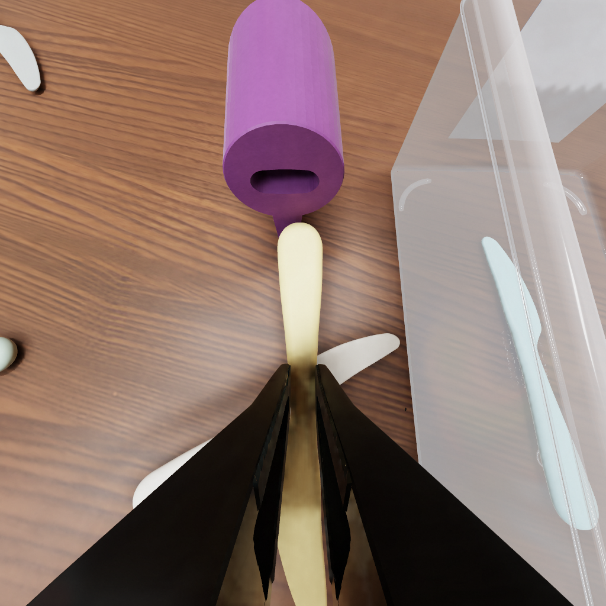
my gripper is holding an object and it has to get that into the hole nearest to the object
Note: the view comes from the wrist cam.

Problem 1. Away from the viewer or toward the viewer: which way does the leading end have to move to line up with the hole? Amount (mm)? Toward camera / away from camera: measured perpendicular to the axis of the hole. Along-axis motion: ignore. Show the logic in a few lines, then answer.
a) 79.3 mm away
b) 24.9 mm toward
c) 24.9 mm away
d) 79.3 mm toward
Leading end at x=299, y=223, hole at x=285, y=182
Gap along the axis ≈ 2.2 mm
Pushed straight in, it lands at x=299, y=219
Its miss has a component of 36.6 px away from the viewer
Scale that way ≈ 1.47 px/mm
Offset = 36.6 / 1.47 = 24.9 mm
Answer: b
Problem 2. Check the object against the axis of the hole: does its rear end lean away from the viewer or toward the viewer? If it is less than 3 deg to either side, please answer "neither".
away
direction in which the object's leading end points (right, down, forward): [-0.03, -0.99, 0.12]
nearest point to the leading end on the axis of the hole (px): x=285, y=187
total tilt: 5 deg
